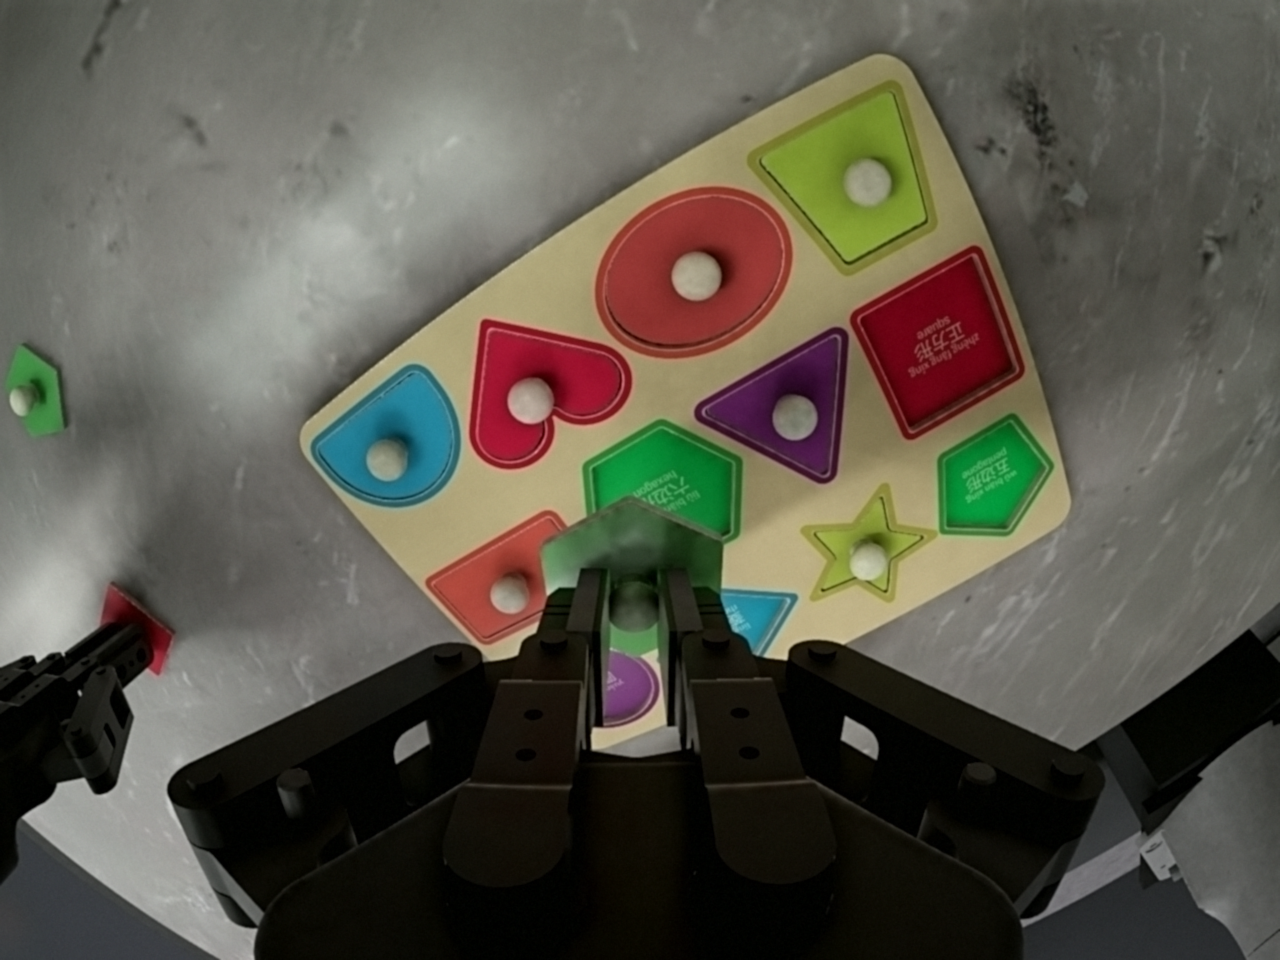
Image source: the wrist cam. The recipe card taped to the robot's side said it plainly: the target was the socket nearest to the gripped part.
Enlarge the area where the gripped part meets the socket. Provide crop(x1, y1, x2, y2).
crop(420, 290, 850, 720)
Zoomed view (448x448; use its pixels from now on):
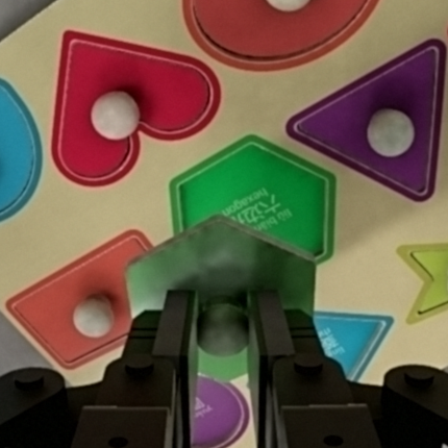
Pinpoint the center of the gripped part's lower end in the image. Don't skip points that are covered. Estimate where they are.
(222,301)
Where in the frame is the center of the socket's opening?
(253,220)
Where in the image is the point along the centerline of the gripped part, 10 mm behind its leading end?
(222,328)
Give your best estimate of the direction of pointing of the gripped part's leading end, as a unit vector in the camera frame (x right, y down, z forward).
[-0.02, -0.51, 0.86]
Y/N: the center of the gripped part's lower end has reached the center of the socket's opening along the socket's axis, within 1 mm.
No
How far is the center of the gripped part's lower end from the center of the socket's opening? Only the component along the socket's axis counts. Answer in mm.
50 mm
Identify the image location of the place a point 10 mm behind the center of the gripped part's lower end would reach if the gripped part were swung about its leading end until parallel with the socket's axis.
(221,326)
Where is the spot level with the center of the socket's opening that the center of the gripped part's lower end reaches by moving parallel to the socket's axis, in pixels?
(224,203)
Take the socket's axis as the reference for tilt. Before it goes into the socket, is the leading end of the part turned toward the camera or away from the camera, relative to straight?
toward
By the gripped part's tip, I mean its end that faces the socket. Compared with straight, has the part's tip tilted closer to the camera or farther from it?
Closer to the camera.
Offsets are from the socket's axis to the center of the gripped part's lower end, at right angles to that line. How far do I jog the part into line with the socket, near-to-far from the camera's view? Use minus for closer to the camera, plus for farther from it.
+6 mm
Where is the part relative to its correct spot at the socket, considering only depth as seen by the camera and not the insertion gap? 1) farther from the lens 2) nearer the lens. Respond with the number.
2
